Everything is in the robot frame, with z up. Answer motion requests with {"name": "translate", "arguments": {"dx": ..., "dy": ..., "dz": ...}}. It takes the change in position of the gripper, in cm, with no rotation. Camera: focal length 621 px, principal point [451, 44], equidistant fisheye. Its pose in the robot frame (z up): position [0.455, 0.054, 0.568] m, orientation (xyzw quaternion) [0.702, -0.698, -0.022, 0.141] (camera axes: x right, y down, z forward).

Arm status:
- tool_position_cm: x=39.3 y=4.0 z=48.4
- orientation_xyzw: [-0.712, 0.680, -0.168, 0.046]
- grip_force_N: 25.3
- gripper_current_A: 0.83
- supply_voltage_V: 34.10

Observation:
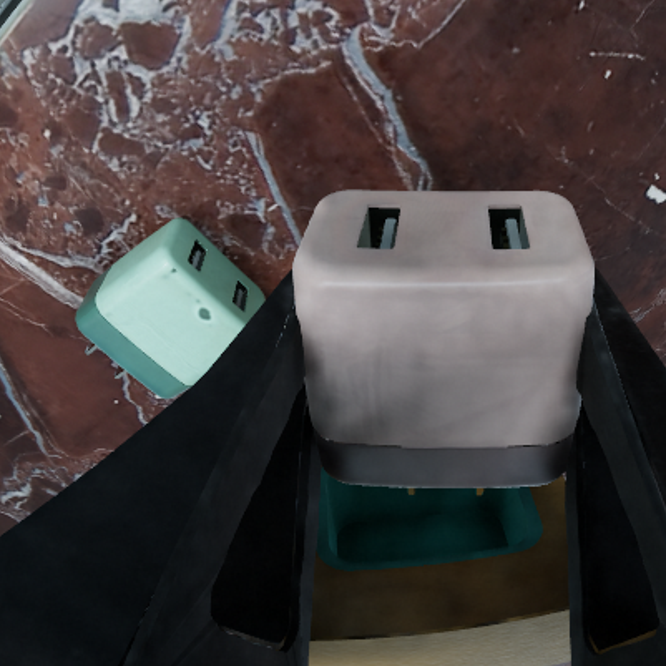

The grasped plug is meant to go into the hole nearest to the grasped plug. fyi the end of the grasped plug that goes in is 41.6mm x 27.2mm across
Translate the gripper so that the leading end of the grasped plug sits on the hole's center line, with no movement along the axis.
{"name": "translate", "arguments": {"dx": 0.0, "dy": 0.3, "dz": -0.8}}
